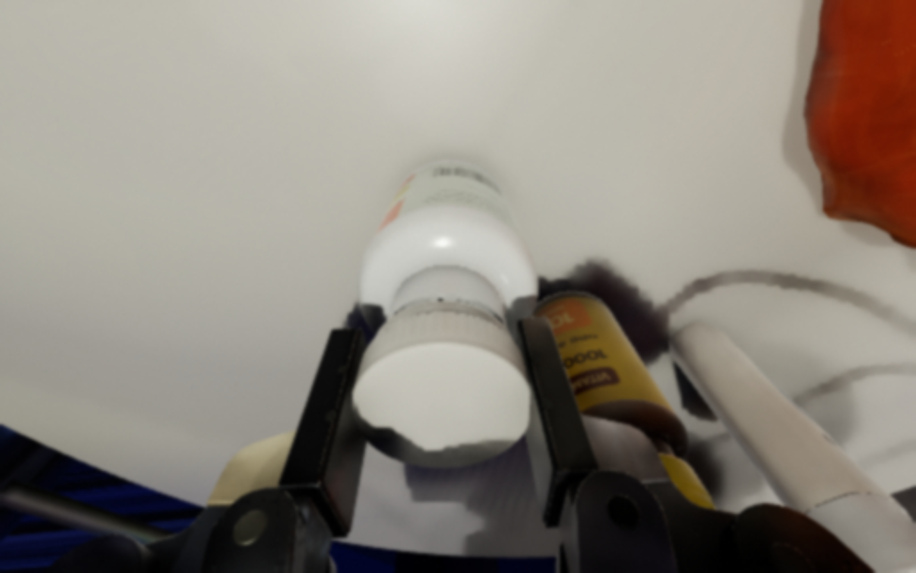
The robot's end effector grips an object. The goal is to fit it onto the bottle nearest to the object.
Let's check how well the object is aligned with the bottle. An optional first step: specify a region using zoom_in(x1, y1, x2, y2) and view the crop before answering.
zoom_in(340, 230, 570, 460)
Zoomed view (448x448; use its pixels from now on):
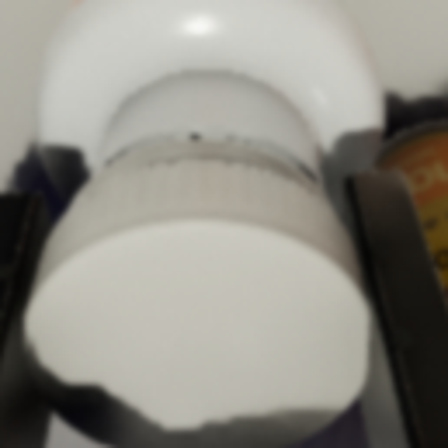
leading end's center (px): [201, 254]
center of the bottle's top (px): [205, 229]
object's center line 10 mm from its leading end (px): [200, 312]
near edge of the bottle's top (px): [210, 123]
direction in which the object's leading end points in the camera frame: [-0.02, -0.52, 0.85]
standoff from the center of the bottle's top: 0.13 cm
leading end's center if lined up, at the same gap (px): [205, 235]
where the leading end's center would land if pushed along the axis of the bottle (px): [201, 247]
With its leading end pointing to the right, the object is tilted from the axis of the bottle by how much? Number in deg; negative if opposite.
-1.2
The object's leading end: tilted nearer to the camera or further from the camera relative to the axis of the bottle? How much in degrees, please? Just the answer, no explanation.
0.9° nearer
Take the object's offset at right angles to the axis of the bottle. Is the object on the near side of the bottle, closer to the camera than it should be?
No
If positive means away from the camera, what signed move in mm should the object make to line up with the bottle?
-3.2 mm
